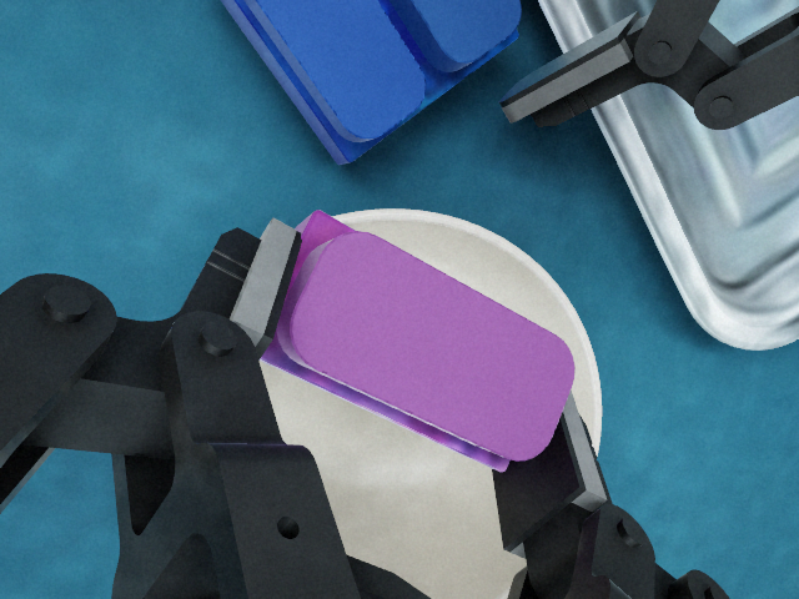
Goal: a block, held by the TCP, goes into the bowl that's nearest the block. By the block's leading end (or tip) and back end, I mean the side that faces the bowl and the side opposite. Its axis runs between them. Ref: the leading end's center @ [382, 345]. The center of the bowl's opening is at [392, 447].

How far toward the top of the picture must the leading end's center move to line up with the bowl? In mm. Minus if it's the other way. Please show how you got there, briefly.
Leading end at [382, 345], bowl at [392, 447]
Gap along the axis ≈ 6.0 mm
Pushed straight in, it lands at [377, 339]
Its miss has a component of 108.5 px toward the top of the picture
Scale that way ≈ 3.84 px/mm
Offset = 108.5 / 3.84 = 28.3 mm
Answer: -28.3
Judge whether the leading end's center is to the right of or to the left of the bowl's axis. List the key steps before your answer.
Leading end at [382, 345], bowl at [392, 447]
Gap along the axis ≈ 6.0 mm
Pushed straight in, it lands at [377, 339]
Its miss has a component of 14.2 px to the left
Scale that way ≈ 3.93 px/mm
Offset = 14.2 / 3.93 = 3.6 mm
Answer: left
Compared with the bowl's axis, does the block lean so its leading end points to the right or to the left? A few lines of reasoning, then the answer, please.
Leading end at [382, 345]
30 mm back along its center line: [435, 350]
If it were straight, that would be at [416, 384]
The difference has a component of 19.6 px to the right
At about 5.07 px/mm, that's 19.6 / 5.07 = 3.9 mm
Its back end leans asin(3.9 / 30) = 7° that way, so its leading end points to the left
Answer: left
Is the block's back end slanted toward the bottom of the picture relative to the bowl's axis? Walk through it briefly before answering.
Leading end at [382, 345]
30 mm back along its center line: [435, 350]
If it were straight, that would be at [416, 384]
The difference has a component of 31.2 px toward the top of the picture
At about 5.07 px/mm, that's 31.2 / 5.07 = 6.2 mm
Its back end leans asin(6.2 / 30) = 12° that way, so its leading end points toward the bottom of the picture
Answer: no
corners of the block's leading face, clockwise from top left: [296, 224], [510, 343], [462, 456], [232, 347]
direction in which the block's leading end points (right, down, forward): [-0.36, 0.04, 0.93]
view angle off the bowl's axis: 27°
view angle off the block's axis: 20°
